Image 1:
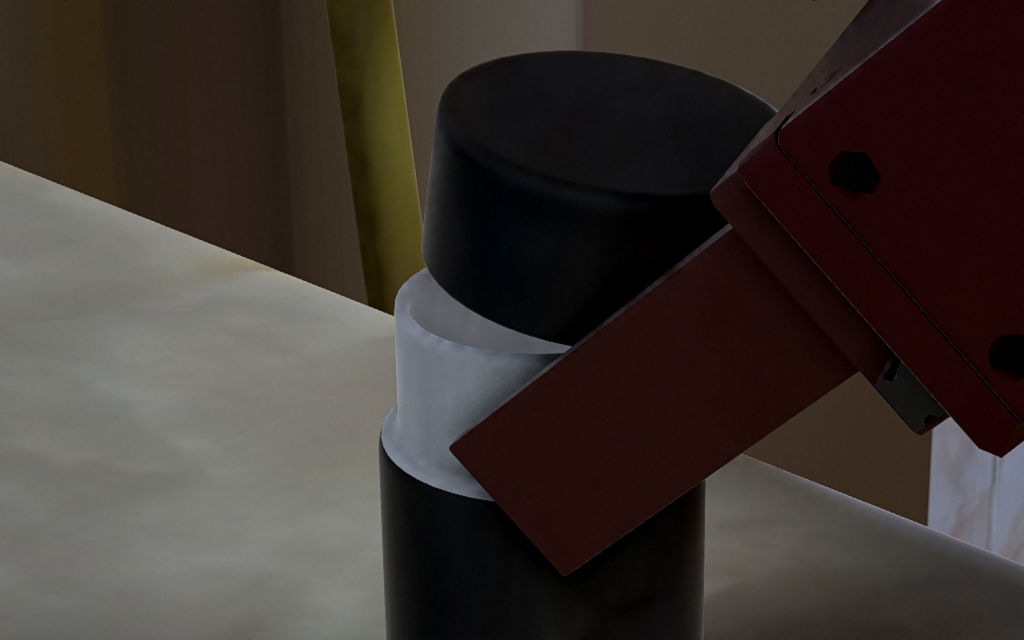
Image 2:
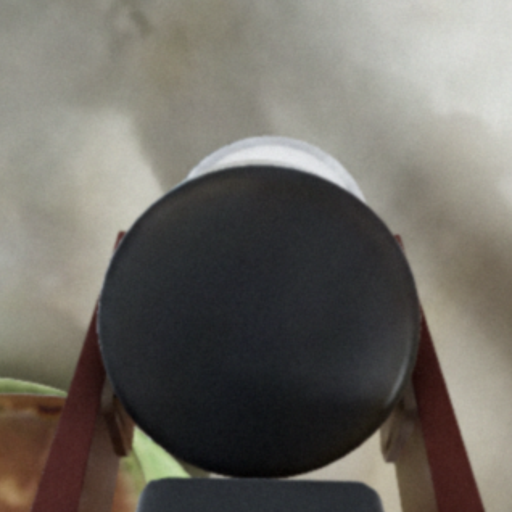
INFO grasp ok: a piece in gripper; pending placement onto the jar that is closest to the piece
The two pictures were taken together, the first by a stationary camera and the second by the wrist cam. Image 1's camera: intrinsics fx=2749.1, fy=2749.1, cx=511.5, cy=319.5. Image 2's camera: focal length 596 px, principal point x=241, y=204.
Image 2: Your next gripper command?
Swing the piece's tail end 9° up in the image, pivoting on its leading end. Move the piece 3 mm right and 10 mm up in the image. Then slide it straight on.
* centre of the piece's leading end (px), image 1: x=599, y=266
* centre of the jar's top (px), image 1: x=540, y=297
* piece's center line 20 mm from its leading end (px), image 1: x=618, y=136
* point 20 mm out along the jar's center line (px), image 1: x=538, y=165
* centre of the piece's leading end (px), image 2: x=257, y=291
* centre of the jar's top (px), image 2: x=270, y=237
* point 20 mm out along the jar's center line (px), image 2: x=277, y=240
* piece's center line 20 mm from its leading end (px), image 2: x=258, y=324
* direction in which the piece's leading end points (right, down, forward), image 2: [0.01, -0.12, 0.99]
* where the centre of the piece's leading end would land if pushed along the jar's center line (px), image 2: x=255, y=287
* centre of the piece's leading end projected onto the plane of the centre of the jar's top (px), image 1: x=599, y=314
